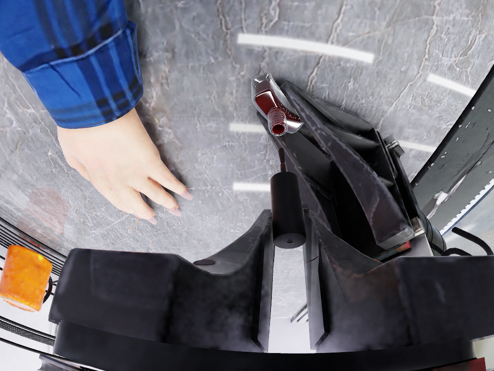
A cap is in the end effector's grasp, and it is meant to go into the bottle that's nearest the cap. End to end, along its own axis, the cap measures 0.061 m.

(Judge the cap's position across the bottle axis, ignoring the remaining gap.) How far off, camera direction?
3.4 mm too far from the camera.
